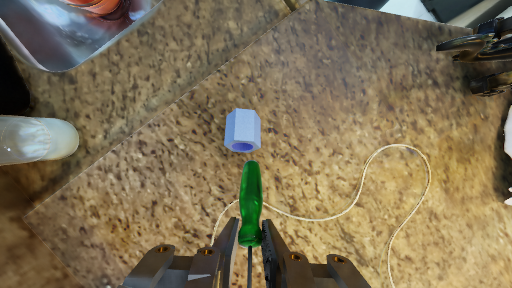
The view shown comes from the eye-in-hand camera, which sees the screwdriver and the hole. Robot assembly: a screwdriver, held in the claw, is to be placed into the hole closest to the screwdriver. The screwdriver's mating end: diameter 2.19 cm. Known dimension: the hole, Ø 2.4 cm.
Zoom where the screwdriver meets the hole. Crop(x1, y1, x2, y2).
crop(200, 110, 330, 240)
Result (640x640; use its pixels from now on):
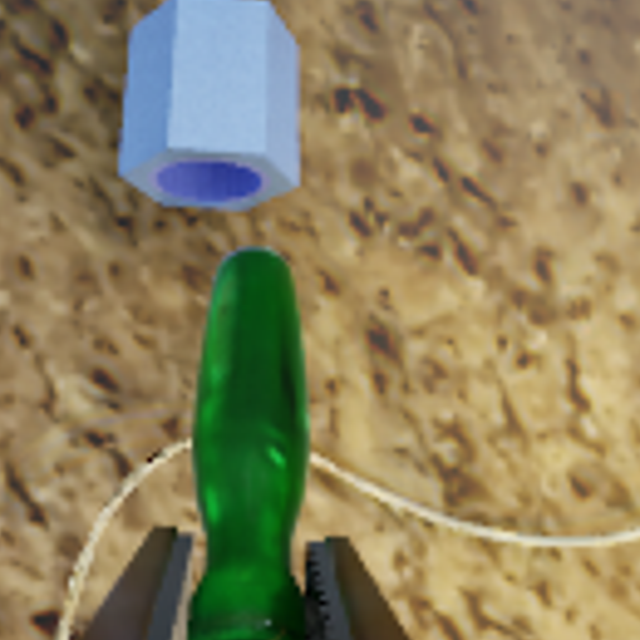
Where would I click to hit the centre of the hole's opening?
[209, 181]
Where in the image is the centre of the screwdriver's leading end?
[254, 264]
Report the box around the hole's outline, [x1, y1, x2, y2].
[155, 160, 263, 200]
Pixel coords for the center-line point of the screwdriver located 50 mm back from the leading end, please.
[251, 456]
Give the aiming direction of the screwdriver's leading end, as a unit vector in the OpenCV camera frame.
[-0.01, -0.64, 0.76]
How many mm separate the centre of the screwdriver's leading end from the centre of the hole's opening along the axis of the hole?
14.5 mm
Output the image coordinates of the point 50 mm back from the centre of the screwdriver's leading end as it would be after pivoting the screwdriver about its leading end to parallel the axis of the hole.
[249, 490]
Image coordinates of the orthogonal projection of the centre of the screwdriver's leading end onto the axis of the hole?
[207, 243]
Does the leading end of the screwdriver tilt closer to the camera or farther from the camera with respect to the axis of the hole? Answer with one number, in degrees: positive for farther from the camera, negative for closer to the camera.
27
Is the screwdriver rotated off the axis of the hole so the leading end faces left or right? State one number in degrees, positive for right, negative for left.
1
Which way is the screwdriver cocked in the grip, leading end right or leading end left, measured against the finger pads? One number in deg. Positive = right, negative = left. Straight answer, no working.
-2
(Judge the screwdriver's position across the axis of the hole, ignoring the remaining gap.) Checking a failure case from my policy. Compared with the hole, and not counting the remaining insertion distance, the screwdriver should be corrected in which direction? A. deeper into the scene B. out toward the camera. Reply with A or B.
B
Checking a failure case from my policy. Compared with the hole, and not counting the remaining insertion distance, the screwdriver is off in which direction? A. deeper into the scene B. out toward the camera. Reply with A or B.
A
